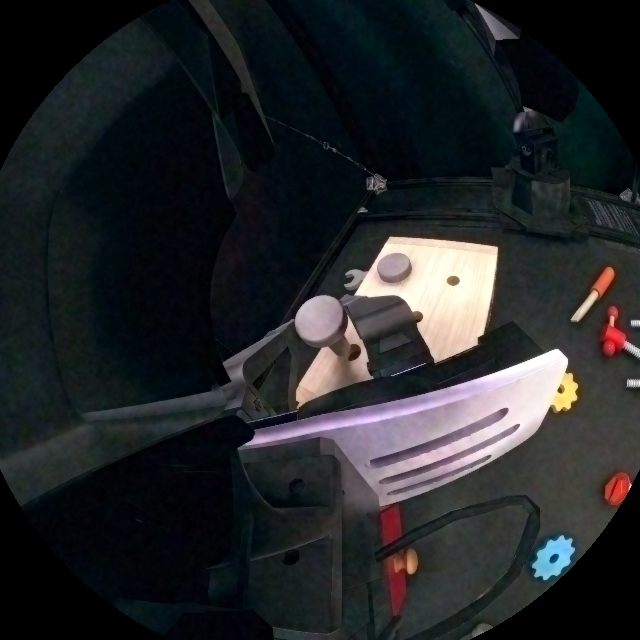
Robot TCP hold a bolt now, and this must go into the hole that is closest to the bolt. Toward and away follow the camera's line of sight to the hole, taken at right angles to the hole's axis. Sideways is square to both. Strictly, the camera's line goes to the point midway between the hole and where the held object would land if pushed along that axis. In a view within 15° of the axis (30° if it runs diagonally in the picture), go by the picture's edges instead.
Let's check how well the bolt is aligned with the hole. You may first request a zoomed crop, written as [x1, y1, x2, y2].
[280, 290, 380, 390]
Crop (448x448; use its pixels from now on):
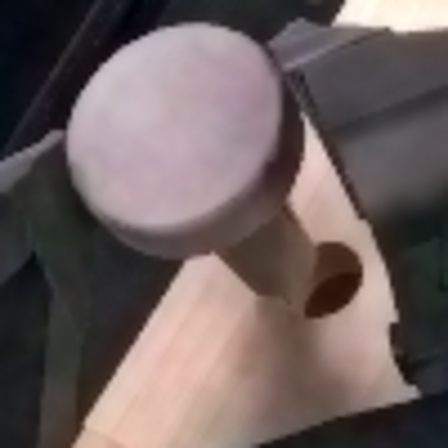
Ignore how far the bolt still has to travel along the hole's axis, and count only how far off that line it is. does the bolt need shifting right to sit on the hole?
yes
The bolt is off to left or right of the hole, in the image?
Left
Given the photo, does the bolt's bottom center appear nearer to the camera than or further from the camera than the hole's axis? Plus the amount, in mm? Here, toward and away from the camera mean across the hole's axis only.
4.2 mm further
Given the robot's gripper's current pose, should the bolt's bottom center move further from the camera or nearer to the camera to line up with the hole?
Nearer
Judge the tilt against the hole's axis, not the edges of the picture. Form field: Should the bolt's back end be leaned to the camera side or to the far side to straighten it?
The back end should be leaned 11° to the far side.
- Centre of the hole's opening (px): (321, 279)
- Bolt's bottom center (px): (278, 261)
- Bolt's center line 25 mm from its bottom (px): (236, 206)
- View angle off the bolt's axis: 27°
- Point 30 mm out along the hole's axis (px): (259, 192)
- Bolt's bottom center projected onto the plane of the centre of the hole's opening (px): (292, 278)
